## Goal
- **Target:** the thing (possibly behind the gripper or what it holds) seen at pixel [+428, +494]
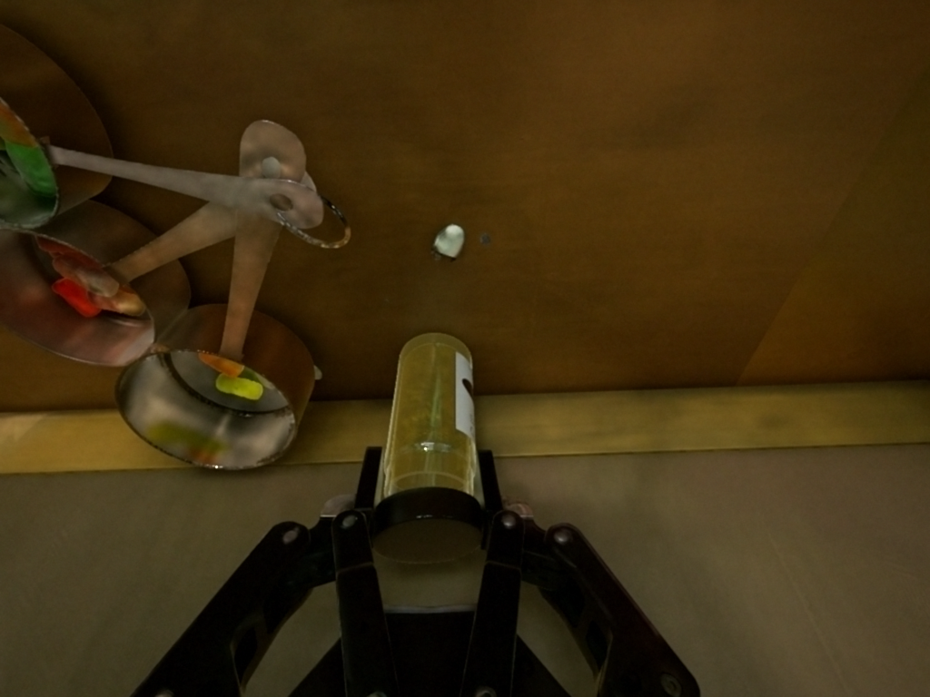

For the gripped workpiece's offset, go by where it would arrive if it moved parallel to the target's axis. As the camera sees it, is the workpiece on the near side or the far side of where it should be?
the near side

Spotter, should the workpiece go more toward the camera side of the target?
No

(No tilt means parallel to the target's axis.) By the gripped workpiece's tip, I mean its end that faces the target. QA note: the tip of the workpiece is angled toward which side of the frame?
Left
